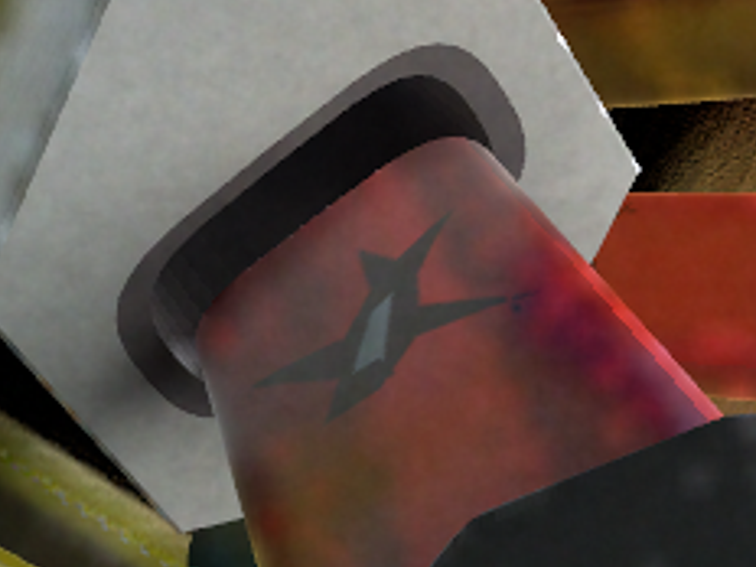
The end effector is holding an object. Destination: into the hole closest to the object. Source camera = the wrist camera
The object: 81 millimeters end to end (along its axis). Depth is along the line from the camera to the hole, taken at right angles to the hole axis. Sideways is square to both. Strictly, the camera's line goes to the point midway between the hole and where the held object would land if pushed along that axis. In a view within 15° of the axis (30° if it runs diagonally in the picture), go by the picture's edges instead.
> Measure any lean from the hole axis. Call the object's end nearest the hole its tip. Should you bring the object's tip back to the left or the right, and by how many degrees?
The left, 6°
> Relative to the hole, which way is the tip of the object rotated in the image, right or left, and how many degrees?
Right, 6 degrees
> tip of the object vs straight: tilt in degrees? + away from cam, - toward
+10°
